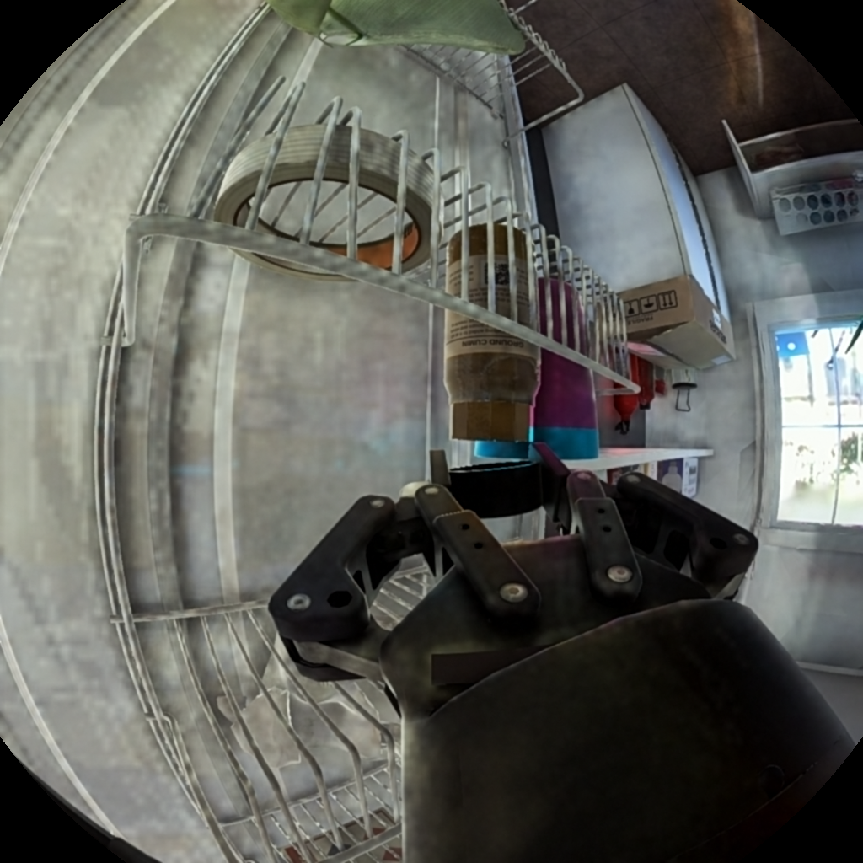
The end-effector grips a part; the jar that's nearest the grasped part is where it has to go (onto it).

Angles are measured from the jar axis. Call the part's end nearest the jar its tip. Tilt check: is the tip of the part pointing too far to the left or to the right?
left
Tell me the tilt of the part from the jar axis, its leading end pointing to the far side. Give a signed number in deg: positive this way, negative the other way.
0
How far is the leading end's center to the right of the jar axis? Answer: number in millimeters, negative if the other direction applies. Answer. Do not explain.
0.5
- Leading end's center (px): (491, 465)
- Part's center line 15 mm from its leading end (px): (494, 499)
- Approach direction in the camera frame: [0.03, -1.00, 0.02]
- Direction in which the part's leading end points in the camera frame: [-0.09, -0.99, 0.04]
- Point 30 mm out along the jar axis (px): (488, 507)
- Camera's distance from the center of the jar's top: 16.5 cm
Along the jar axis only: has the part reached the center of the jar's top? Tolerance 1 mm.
No
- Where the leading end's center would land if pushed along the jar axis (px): (492, 441)
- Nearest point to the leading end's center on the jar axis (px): (490, 465)
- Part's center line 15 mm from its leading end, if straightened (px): (490, 499)
